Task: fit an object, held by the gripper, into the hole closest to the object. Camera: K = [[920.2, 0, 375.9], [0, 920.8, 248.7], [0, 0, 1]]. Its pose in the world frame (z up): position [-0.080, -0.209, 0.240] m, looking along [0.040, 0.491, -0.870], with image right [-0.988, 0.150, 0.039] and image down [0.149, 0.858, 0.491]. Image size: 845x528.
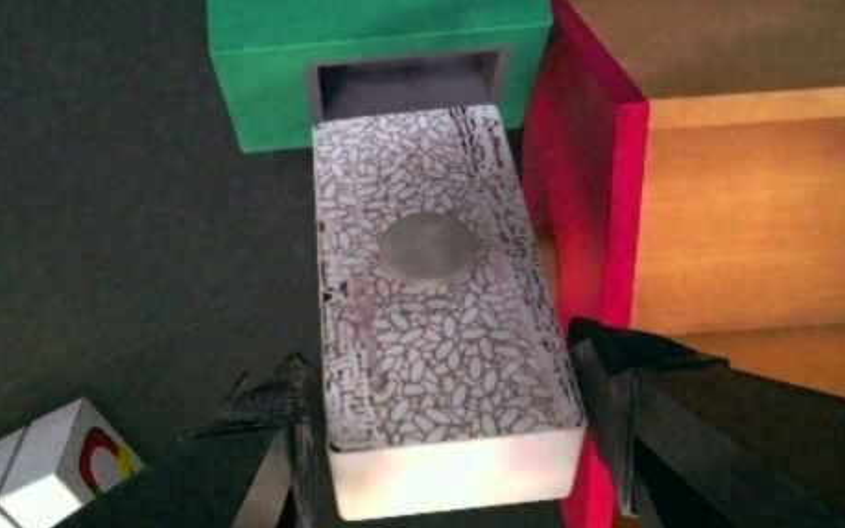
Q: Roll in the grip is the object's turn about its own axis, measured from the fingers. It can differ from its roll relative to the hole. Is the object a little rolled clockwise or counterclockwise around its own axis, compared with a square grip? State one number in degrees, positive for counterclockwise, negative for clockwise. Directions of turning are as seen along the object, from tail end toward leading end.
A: -1
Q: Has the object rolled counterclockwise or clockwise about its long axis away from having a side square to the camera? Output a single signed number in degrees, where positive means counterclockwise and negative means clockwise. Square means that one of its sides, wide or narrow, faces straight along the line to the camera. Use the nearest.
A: -5
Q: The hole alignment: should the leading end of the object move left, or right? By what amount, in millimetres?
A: right, 2 mm
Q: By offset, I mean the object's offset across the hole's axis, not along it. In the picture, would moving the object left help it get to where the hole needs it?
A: No
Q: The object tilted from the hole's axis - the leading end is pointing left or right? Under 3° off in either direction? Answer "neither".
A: neither
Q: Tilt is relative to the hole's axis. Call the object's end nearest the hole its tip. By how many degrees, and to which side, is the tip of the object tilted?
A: 2° to the left
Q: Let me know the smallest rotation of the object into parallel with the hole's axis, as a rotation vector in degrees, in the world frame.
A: [-21, 2, -1]
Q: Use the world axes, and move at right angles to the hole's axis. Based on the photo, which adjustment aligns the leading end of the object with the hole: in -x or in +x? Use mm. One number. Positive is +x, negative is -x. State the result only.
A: -2
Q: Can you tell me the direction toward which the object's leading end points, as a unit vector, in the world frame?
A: [0.00, -0.34, -0.94]
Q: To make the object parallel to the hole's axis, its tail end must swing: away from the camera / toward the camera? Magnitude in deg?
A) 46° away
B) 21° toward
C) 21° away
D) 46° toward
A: C
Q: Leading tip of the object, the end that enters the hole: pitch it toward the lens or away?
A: Toward the lens
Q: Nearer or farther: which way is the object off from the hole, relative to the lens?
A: Nearer
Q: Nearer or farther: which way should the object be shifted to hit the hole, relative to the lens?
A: Farther
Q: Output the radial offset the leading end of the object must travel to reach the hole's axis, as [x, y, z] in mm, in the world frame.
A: [-1.7, 2.9, -2.5]
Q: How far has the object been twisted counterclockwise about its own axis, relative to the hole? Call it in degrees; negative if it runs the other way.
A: 1
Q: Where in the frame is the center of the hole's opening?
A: x=407, y=87
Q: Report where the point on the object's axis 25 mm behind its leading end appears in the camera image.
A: x=421, y=248
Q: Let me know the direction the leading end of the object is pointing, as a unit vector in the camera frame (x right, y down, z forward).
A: [-0.09, -0.75, 0.65]
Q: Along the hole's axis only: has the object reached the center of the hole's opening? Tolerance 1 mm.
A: no
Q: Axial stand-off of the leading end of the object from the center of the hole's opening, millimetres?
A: 16 mm
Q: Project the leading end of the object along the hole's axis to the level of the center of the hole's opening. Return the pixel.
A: x=397, y=78
